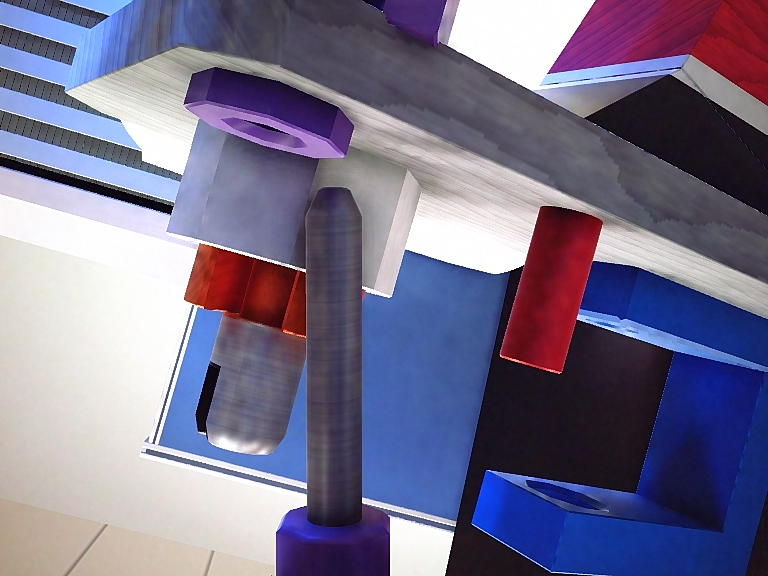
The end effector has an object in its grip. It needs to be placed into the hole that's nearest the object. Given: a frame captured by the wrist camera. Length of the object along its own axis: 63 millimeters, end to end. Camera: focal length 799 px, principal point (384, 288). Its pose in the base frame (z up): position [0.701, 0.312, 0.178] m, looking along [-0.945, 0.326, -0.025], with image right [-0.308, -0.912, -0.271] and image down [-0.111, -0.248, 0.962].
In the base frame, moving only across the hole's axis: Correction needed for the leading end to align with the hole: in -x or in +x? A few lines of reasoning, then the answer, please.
Move right ≈ -9.6 mm, along [-0.46, -0.89, 0.00]
Move away from the camera ≈ -4.2 mm, along [-0.89, 0.46, 0.00]
x: -9.6 × -0.46 + -4.2 × -0.89 = 8.2 mm
=> +x
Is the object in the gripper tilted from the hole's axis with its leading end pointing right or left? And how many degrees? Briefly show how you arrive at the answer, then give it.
Leading end at (333, 188)
30 mm back along its center line: (334, 428)
If it were straight, that would be at (267, 423)
The difference has a component of 67.1 px right
At about 8.06 px/mm, that's 67.1 / 8.06 = 8.3 mm
Its rear end leans asin(8.3 / 30) = 16° that way, so its leading end points left
=> left, 16°
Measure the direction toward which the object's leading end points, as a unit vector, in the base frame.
[0.16, 0.23, -0.96]
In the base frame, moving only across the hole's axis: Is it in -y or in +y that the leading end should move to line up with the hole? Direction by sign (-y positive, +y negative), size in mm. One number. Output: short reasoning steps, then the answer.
Move right ≈ -9.6 mm, along [-0.46, -0.89, 0.00]
Move away from the camera ≈ -4.2 mm, along [-0.89, 0.46, 0.00]
y: -9.6 × -0.89 + -4.2 × 0.46 = 6.6 mm
=> -6.6
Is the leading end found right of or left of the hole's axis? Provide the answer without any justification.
right
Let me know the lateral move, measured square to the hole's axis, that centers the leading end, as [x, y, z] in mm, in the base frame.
[8.2, 6.6, 0.0]
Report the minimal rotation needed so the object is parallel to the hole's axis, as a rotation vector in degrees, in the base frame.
[-13, 10, 0]
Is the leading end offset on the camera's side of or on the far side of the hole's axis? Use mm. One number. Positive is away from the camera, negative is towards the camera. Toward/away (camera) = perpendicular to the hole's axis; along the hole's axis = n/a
4.2
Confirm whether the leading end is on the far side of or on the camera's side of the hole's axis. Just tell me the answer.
far side
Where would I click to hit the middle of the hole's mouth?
(265, 133)
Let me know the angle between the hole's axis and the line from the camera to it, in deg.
80°
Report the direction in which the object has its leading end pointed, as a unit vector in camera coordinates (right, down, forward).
[0.00, -1.00, -0.06]
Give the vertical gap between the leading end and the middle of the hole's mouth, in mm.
3.3 mm
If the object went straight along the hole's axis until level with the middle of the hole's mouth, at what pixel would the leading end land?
(341, 162)
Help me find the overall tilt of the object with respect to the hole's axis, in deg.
16°
